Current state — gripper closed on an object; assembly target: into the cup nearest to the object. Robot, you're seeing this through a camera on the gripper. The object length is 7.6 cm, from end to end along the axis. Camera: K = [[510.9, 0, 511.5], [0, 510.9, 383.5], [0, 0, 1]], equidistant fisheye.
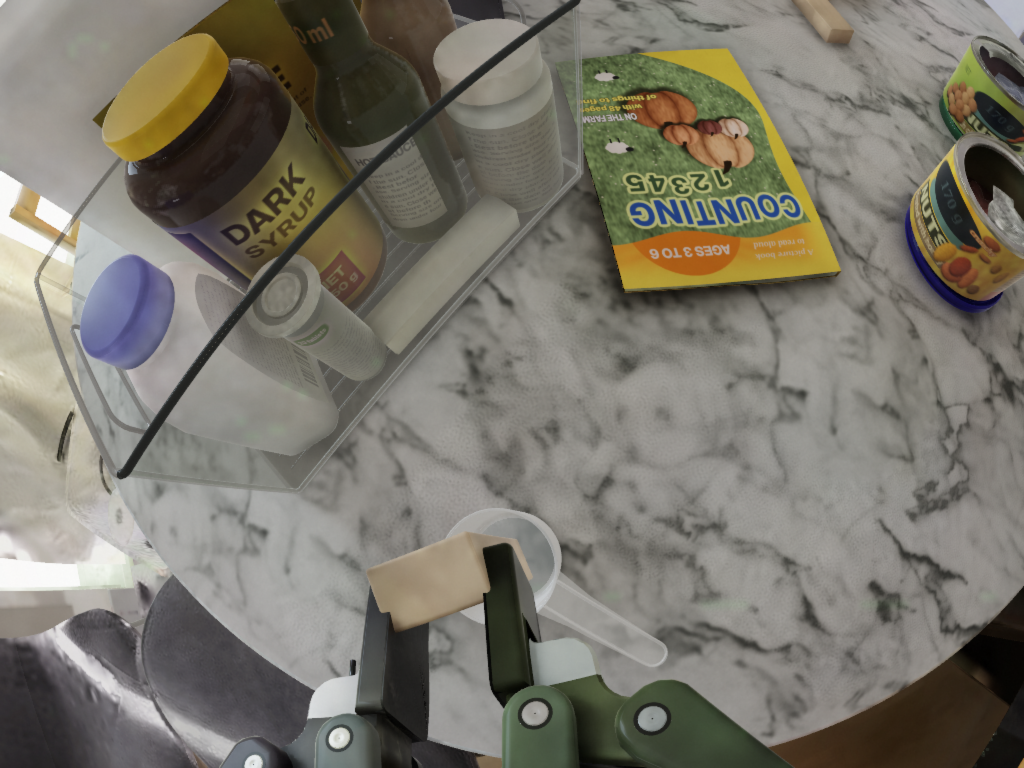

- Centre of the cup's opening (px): [496, 567]
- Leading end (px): [492, 571]
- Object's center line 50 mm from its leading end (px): [457, 578]
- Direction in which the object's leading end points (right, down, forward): [0.15, 0.32, 0.94]

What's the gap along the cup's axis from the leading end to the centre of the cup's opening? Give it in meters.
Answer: Unclear from nearly end-on: about 0.0130 to 0.0340 m. A look from the side would settle it.
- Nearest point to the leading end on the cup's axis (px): [488, 573]
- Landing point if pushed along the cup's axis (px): [501, 566]

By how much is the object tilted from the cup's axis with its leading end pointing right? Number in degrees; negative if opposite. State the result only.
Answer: 0.1

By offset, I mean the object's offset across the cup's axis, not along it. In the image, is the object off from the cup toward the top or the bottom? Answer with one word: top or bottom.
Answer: top

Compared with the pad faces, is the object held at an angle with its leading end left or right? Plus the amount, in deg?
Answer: Right, 0.4°

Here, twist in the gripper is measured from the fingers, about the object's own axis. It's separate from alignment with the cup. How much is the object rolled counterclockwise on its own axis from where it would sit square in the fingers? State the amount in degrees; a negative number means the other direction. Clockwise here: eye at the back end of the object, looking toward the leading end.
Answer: 8.4

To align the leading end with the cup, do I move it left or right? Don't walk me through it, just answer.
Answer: Left

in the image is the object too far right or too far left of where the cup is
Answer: too far right

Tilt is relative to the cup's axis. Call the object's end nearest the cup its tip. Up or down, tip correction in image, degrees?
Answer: Up 3.8°

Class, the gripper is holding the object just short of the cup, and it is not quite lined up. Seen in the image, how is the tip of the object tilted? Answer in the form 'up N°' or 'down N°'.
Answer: down 3.8°
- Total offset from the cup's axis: 0.0019 m
